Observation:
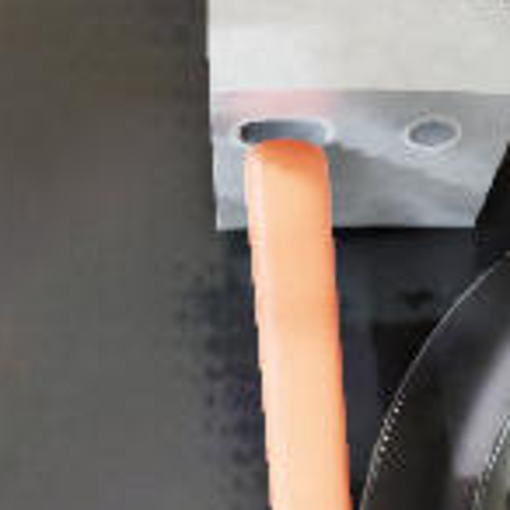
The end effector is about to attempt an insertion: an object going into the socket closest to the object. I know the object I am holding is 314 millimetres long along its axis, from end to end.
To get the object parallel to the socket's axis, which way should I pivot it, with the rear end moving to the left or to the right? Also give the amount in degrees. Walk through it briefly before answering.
Leading end at (284, 144)
50 mm back along its center line: (300, 358)
If it were straight, that would be at (297, 361)
The difference has a component of 3.5 px to the right
At about 5.38 px/mm, that's 3.5 / 5.38 = 0.7 mm
Its rear end leans asin(0.7 / 50) = 1° that way, so its leading end points to the left
Answer: left, 1°
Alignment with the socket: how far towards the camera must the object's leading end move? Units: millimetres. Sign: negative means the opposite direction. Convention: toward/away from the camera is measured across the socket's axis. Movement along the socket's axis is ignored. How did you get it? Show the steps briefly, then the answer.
Leading end at (284, 144), socket at (282, 133)
Gap along the axis ≈ 1.5 mm
Pushed straight in, it lands at (283, 138)
Its miss has a component of 5.5 px further from the camera
Scale that way ≈ 2.72 px/mm
Offset = 5.5 / 2.72 = 2.0 mm
Answer: +2.0
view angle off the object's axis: 54°
